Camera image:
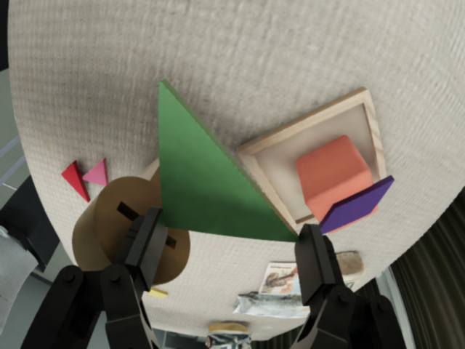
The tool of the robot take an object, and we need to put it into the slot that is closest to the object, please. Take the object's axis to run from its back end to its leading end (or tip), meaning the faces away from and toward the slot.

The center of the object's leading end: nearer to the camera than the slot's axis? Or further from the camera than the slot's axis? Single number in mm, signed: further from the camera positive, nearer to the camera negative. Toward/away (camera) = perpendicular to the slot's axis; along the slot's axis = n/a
-2.6
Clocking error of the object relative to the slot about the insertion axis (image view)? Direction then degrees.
CW 4 deg
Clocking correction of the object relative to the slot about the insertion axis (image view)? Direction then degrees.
CCW 4 deg
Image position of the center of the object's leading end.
[165, 222]
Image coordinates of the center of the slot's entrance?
[148, 226]
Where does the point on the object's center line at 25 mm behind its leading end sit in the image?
[199, 202]
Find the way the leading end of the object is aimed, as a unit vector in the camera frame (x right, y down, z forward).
[-0.79, 0.49, 0.35]
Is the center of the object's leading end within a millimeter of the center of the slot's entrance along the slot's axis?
no
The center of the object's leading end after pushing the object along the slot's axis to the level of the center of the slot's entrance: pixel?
[148, 233]
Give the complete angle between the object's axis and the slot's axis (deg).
3
